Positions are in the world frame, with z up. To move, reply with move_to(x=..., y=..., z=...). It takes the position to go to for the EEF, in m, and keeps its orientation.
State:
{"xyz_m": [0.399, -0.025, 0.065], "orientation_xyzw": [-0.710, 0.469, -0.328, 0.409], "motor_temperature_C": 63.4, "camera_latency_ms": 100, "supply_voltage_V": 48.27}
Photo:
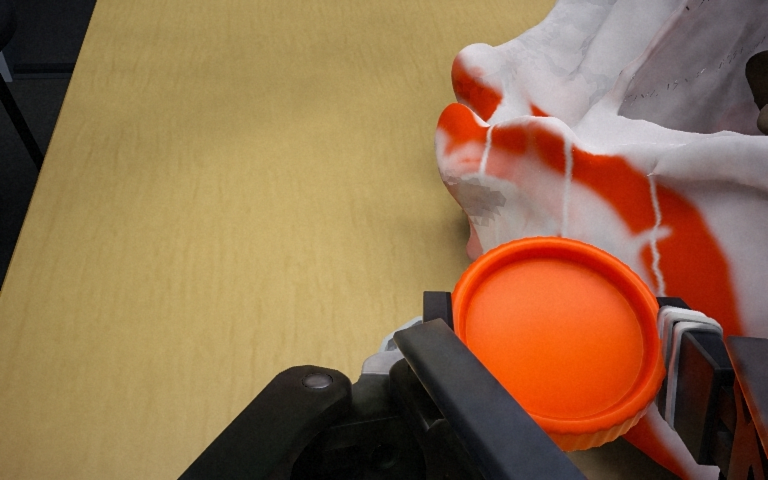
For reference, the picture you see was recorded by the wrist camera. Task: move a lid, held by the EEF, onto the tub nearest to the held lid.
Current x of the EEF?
0.399

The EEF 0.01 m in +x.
move_to(x=0.409, y=-0.025, z=0.065)

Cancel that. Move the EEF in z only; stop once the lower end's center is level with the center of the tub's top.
move_to(x=0.399, y=-0.025, z=0.048)
